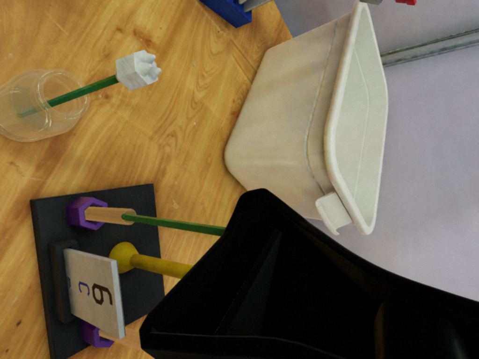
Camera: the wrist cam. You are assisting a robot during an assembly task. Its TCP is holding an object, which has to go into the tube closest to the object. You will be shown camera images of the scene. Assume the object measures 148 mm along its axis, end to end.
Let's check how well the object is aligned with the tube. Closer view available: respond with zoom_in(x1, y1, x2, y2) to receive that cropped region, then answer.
zoom_in(70, 170, 170, 270)
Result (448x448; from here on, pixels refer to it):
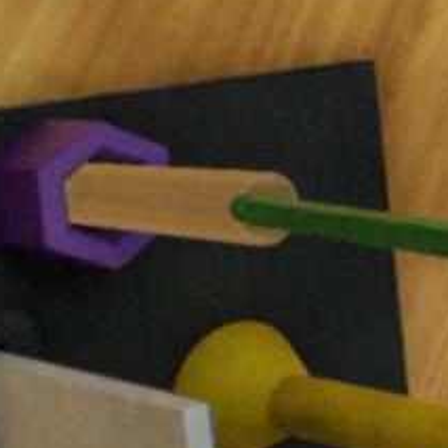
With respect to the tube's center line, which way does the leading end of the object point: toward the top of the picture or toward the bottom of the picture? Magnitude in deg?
up, 2°
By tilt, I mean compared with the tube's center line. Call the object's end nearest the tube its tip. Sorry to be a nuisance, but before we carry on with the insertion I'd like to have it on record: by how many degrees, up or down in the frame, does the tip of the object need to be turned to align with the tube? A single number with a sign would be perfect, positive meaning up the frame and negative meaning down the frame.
-2°
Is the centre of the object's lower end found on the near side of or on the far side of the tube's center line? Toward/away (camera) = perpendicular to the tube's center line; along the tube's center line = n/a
near side
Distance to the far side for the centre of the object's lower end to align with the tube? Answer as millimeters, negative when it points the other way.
+10
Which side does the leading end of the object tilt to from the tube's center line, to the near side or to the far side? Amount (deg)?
far side, 3°
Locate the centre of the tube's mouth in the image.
(267, 208)
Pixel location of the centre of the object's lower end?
(237, 207)
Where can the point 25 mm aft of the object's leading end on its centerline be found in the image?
(322, 220)
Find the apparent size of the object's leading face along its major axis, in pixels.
27 px
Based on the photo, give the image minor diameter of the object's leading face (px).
24 px
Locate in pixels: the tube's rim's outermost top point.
(271, 178)
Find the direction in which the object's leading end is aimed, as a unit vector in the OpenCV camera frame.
[-0.76, 0.00, 0.65]
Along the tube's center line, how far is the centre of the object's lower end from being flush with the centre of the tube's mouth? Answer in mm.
7 mm
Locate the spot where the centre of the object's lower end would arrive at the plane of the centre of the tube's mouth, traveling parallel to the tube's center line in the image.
(213, 205)
